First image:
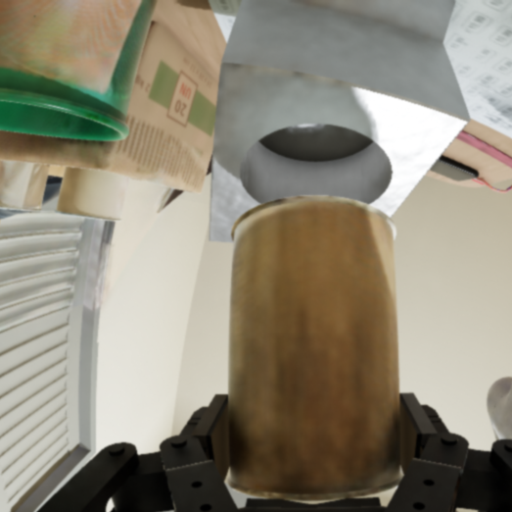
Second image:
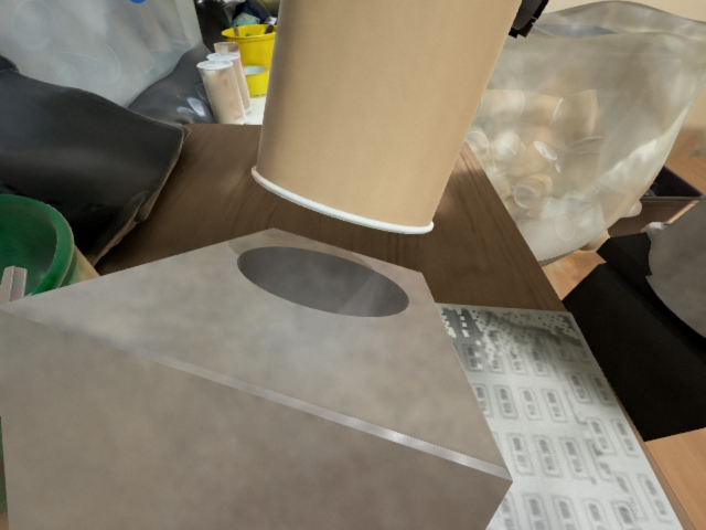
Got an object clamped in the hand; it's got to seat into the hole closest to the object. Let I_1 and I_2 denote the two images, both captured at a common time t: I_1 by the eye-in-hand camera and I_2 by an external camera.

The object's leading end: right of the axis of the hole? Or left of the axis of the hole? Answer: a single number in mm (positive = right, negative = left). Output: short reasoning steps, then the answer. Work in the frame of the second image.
Leading end at [345, 198], hole at [327, 274]
Gap along the axis ≈ 30.3 mm
Pushed straight in, it lands at [325, 274]
Its miss has a component of 2.1 px left
Scale that way ≈ 2.52 px/mm
Offset = 2.1 / 2.52 = 0.8 mm
Answer: -0.8

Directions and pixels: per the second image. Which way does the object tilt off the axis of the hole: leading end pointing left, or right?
left

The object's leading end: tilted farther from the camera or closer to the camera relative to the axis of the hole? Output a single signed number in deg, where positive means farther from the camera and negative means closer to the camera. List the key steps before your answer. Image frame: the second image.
If it were straight, the object would be seen about 87° from end-on
It's seen about 80° from end-on
Its tail end leans 87 - 80 = 7° closer to the camera, so its leading end points farther from the camera
Answer: 7
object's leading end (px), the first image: [313, 233]
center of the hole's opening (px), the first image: [316, 177]
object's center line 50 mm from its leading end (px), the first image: [315, 355]
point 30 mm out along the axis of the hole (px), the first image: [315, 232]
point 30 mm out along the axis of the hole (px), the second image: [347, 200]
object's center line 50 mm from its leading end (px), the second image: [393, 38]
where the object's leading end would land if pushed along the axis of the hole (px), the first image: [314, 177]

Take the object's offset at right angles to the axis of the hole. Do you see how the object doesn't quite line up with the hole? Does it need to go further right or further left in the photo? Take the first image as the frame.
It needs to go further right.

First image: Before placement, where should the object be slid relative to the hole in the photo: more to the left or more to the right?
It should be slid more to the right.
